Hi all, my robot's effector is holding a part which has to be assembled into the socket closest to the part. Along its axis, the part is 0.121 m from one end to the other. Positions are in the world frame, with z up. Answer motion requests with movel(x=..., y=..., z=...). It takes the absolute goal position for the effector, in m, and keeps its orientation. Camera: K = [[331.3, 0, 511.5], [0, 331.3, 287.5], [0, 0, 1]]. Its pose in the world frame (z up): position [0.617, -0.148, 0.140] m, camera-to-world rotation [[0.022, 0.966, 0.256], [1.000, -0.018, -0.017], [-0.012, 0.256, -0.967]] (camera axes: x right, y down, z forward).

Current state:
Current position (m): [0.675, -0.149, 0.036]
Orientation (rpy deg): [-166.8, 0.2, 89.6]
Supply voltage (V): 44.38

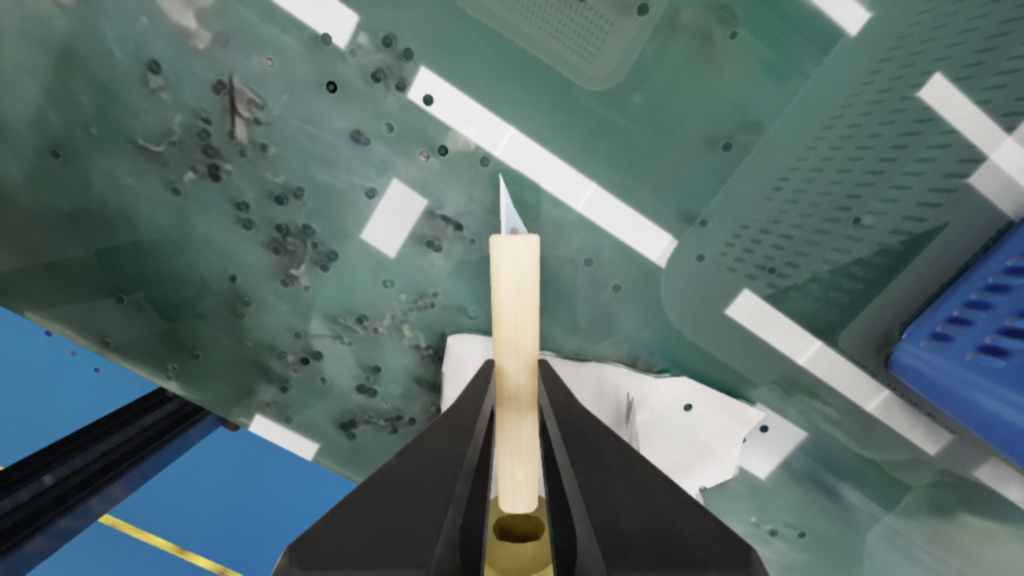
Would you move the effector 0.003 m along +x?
movel(x=0.678, y=-0.149, z=0.036)
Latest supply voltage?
44.38 V
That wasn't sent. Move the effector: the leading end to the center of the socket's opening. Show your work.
Now at [0.675, -0.149, 0.036]
Move by [0.012, 0.000, -0.002]
x: 0.675 + 0.012 = 0.687
y: -0.149 + 0.000 = -0.149
z: 0.036 - 0.002 = 0.034
Answer: movel(x=0.687, y=-0.149, z=0.034)
